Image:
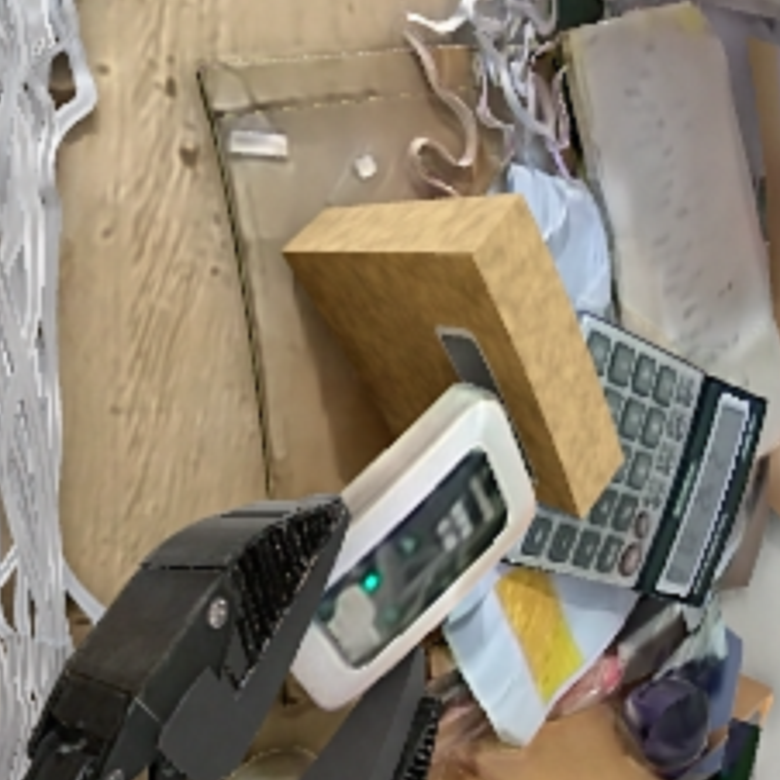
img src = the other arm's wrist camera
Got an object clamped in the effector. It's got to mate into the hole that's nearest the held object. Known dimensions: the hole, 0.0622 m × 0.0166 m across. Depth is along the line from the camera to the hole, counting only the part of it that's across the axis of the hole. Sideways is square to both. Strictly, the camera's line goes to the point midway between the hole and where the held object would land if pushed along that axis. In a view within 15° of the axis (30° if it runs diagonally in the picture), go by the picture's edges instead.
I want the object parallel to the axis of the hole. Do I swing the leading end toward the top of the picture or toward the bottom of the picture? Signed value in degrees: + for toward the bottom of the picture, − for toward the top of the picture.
-3
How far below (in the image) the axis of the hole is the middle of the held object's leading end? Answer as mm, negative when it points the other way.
11.5
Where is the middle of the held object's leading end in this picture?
[507, 443]
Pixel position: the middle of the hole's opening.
[491, 409]
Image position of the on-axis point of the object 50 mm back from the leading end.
[401, 554]
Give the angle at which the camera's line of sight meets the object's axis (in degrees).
66°
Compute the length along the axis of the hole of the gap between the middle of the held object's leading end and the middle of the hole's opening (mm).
3.9 mm
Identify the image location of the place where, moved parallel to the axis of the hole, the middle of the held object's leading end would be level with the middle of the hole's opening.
[514, 435]
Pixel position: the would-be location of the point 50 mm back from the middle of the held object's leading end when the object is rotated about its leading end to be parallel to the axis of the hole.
[407, 559]
